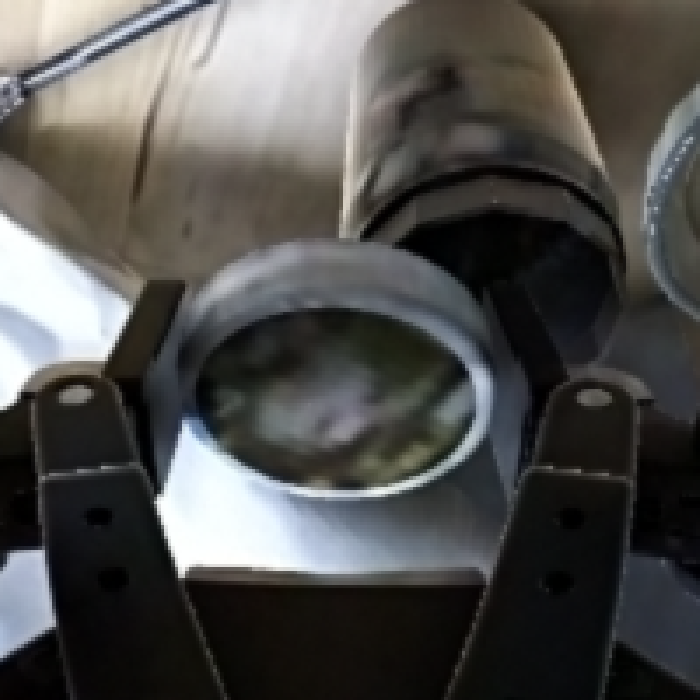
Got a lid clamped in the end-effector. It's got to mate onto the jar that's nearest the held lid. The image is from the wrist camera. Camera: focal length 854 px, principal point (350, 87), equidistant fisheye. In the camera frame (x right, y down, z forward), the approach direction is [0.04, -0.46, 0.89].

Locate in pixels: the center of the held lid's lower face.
(337, 358)

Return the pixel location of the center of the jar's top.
(493, 318)

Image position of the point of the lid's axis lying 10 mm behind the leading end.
(335, 401)

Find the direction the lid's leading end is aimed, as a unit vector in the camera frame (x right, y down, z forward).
[0.02, -0.47, 0.88]

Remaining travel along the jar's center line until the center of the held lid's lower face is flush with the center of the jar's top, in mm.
3.4 mm

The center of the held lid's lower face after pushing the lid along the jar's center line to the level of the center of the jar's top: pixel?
(338, 344)

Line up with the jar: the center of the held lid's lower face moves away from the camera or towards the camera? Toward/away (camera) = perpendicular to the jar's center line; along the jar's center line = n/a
towards

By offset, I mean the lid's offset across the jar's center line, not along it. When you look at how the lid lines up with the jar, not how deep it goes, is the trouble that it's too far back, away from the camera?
Yes

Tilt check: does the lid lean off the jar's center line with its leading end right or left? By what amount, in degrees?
1 deg left

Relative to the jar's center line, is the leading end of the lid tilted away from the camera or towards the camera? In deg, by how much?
1 deg towards

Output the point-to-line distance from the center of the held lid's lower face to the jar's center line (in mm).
27.7
